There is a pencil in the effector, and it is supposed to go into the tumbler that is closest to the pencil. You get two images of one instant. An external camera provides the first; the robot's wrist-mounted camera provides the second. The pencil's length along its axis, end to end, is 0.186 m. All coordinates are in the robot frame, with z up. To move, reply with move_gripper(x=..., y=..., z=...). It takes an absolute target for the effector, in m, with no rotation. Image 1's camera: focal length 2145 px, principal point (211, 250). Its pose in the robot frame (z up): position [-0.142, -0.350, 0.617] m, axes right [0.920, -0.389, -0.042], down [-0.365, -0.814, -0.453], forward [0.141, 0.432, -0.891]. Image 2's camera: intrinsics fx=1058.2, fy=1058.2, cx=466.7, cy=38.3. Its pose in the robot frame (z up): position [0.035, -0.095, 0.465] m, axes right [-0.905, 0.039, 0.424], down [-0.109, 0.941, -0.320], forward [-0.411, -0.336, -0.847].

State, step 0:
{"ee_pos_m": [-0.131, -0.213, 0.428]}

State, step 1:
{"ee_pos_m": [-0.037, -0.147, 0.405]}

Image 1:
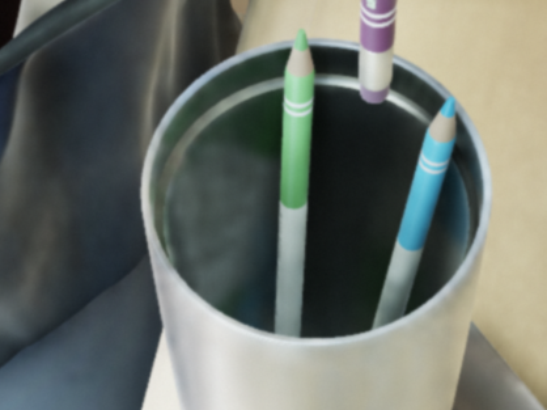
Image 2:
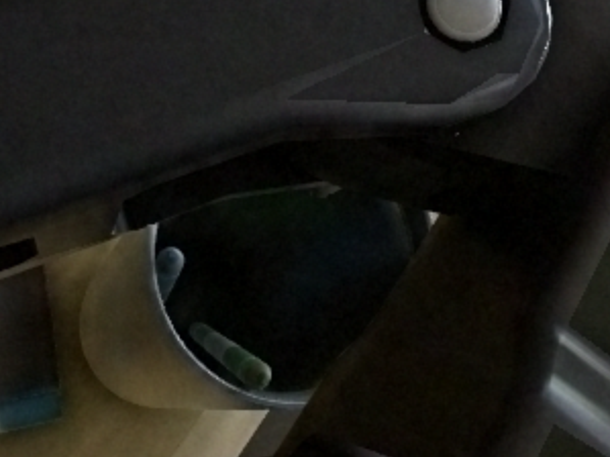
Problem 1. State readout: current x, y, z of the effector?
[-0.037, -0.147, 0.405]
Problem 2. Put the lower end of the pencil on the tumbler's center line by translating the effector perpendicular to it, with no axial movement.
move_gripper(x=-0.047, y=-0.139, z=0.405)
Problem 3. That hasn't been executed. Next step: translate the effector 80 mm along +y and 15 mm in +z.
move_gripper(x=-0.037, y=-0.067, z=0.420)
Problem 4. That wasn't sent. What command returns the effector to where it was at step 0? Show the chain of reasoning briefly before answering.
Now at [-0.037, -0.147, 0.405]
Move by [-0.094, -0.066, 0.023]
x: -0.037 - 0.094 = -0.131
y: -0.147 - 0.066 = -0.213
z: 0.405 + 0.023 = 0.428
Final answer: move_gripper(x=-0.131, y=-0.213, z=0.428)
